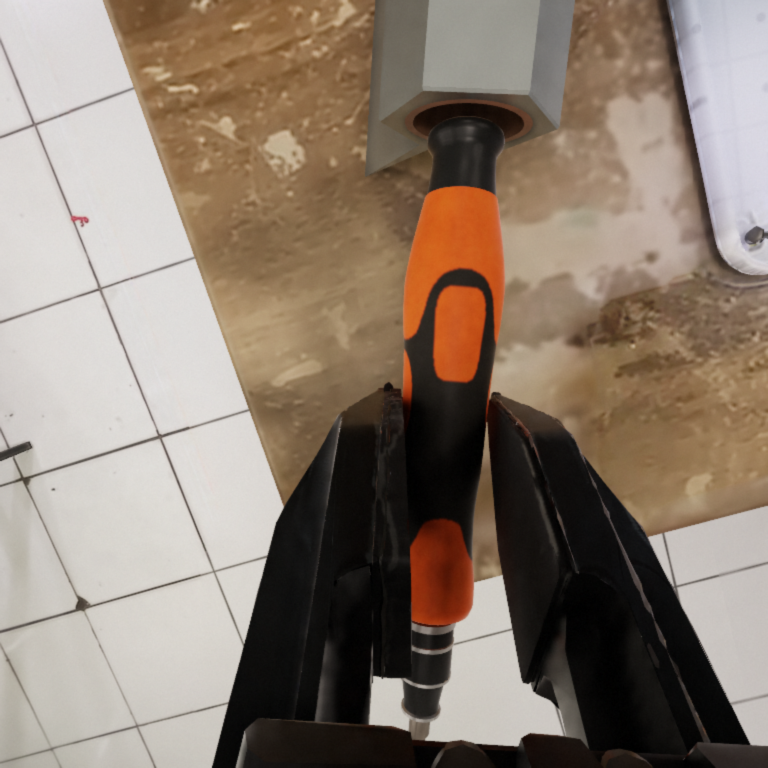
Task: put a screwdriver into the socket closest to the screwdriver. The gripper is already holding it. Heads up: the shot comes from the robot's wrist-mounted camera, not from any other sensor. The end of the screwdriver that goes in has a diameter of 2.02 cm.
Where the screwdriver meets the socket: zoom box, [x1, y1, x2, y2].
[180, 50, 590, 460]
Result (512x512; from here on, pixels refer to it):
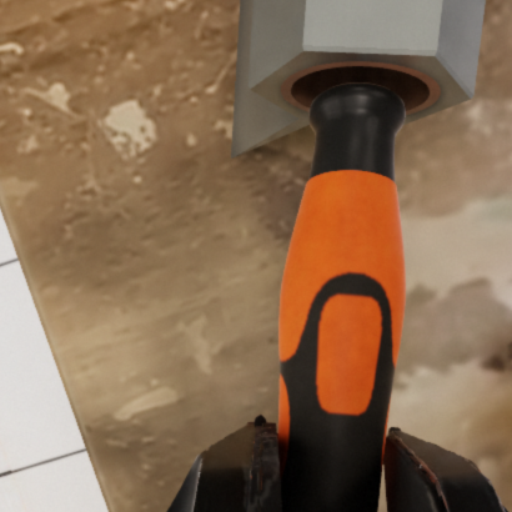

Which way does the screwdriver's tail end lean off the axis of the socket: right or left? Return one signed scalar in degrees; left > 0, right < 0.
-1

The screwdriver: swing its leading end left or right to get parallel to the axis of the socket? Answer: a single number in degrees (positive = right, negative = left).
1

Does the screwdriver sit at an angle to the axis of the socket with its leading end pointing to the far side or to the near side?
Far side
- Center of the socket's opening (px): [359, 94]
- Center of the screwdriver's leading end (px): [357, 101]
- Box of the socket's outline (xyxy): [290, 66, 429, 116]
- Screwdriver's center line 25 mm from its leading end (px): [345, 253]
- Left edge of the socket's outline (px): [290, 92]
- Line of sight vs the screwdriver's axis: 63 degrees
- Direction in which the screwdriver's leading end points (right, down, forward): [0.08, -1.00, -0.01]
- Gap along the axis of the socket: 1 mm
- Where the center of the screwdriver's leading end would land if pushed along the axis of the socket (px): [358, 92]
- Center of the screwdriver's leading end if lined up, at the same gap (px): [358, 103]
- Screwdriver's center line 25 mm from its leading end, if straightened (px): [343, 257]
